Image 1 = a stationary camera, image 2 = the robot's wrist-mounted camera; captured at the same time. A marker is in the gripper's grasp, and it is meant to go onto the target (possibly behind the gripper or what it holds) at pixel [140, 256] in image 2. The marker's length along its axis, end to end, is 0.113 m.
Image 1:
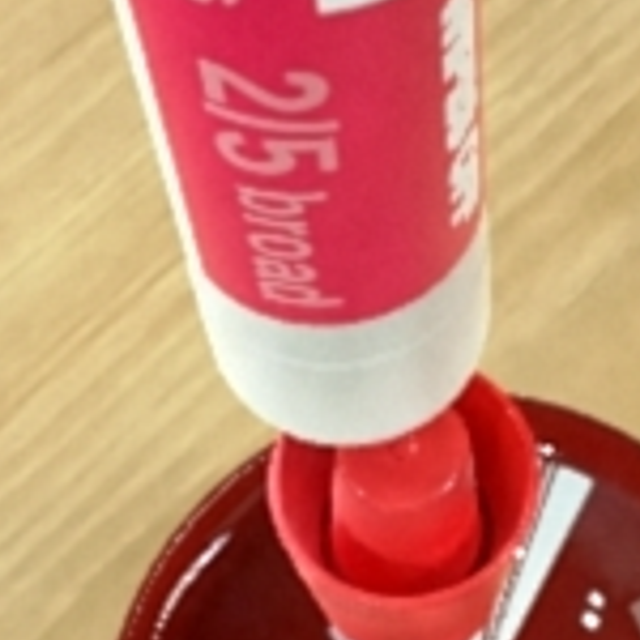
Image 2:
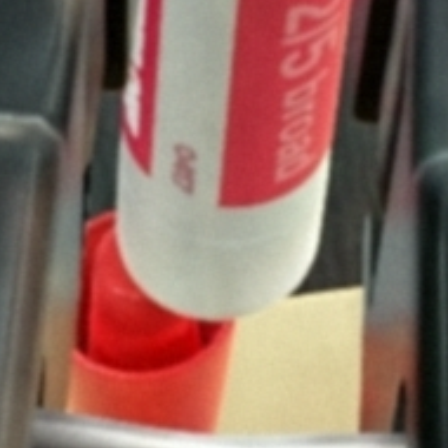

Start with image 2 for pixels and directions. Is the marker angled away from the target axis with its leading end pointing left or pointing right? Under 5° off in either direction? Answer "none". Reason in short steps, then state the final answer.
Leading end at (216, 236)
30 mm back along its center line: (236, 27)
If it were straight, that would be at (217, 21)
The difference has a component of 18.9 px right
At about 12.29 px/mm, that's 18.9 / 12.29 = 1.5 mm
Its tail end leans asin(1.5 / 30) = 3° that way, so its leading end points left
Answer: none

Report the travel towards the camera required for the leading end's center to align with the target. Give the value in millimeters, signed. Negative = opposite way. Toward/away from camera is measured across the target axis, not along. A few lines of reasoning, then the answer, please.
Image 2: leading end at (216, 236), target at (140, 256)
Image 1: leading end at (350, 321), target at (403, 448)
Let g be the gap along the axis, d the offset away from image 2's camera, and s the offset to the right in image 2
s ≈ 7.0 mm
In image 2 it looks 1.4 mm out along the axis: 0.57 g + 0.82 d - 0.02 s = 1.4
In image 1 it looks 8.5 mm out along the axis: 0.34 g - 0.63 d + 0.7 s = 8.5
Solving: g = 6.1 mm, d = -2.4 mm
Answer: -2.4

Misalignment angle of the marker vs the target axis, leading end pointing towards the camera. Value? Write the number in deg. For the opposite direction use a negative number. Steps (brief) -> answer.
If it were straight, the marker would be seen about 35° from end-on
It's seen about 34° from end-on
Its tail end leans 35 - 34 = 1° towards the camera, so its leading end points away from the camera
Answer: -1

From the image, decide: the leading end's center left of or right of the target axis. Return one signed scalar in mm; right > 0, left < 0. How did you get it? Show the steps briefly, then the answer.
Leading end at (216, 236), target at (140, 256)
Gap along the axis ≈ 6.2 mm
Pushed straight on, it lands at (216, 275)
Its miss has a component of 75.7 px right
Scale that way ≈ 10.8 px/mm
Offset = 75.7 / 10.8 = 7.0 mm
Answer: +7.0

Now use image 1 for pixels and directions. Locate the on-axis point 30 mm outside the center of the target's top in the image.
(391, 256)

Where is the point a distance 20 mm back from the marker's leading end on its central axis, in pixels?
(326, 164)

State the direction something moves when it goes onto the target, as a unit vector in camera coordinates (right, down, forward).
[0.02, 0.43, 0.90]

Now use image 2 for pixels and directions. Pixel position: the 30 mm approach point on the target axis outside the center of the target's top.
(133, 50)

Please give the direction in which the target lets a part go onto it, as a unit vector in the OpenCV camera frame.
[-0.04, 0.73, 0.68]

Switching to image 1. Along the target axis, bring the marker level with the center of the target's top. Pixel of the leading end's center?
(354, 357)
